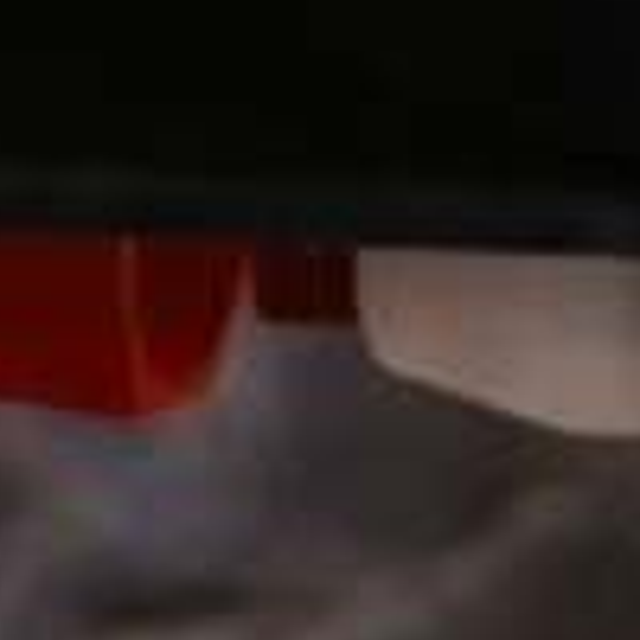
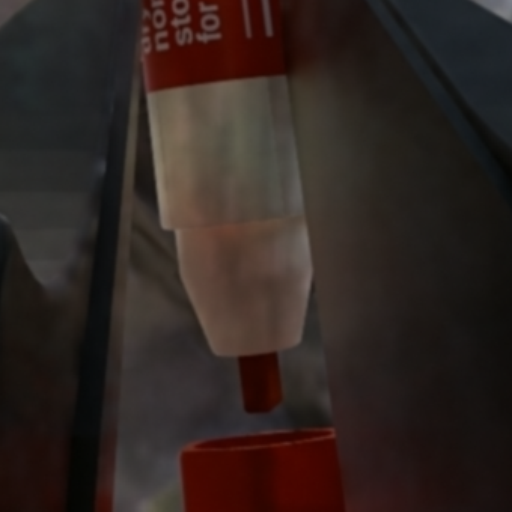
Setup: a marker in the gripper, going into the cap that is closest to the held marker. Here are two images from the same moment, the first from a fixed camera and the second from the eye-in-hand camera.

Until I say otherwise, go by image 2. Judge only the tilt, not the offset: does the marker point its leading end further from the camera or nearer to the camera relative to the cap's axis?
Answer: Further
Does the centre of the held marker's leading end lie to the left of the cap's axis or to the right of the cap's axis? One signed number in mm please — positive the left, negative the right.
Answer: -0.3
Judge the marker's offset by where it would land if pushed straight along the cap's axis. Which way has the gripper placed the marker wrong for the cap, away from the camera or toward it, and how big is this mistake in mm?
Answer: Away from the camera, 1.6 mm.
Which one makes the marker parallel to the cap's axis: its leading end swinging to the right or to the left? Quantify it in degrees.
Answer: Left, 1°
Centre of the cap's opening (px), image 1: (195, 217)
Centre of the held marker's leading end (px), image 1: (259, 259)
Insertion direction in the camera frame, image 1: [-0.89, -0.19, 0.41]
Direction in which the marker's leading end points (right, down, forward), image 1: [-0.86, -0.09, 0.49]
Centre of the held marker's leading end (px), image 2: (264, 408)
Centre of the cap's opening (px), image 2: (264, 439)
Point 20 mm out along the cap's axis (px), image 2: (244, 235)
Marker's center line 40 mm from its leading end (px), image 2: (217, 19)
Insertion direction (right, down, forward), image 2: [0.10, 0.95, -0.30]
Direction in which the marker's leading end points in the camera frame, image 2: [0.12, 0.98, -0.17]
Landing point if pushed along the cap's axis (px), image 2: (267, 438)
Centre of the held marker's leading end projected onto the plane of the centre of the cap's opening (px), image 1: (197, 252)
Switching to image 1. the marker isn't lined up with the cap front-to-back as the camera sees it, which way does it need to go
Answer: forward, toward the camera
